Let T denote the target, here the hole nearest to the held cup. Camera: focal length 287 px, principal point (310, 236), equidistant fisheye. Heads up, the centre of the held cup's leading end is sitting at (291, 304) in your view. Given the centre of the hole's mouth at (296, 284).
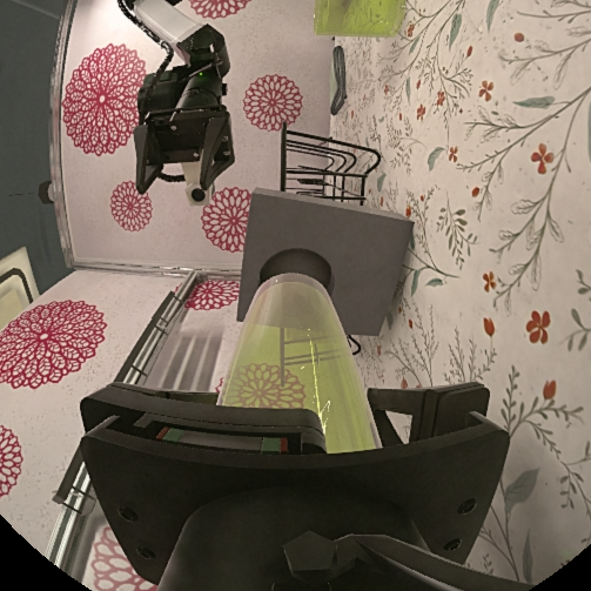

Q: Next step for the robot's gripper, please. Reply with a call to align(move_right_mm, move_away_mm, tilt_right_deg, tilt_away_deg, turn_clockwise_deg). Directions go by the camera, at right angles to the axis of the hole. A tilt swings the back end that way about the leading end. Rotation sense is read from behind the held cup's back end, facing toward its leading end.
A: align(5.2, 0.2, 2, -7, 0)
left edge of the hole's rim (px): (257, 287)
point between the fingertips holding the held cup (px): (293, 406)
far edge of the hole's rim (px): (298, 316)
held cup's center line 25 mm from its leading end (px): (292, 325)
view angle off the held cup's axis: 37.4°
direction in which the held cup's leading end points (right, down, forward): [-0.06, -0.40, 0.91]
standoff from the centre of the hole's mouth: 35 mm
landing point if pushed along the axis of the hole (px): (290, 284)
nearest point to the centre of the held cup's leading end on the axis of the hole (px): (298, 303)
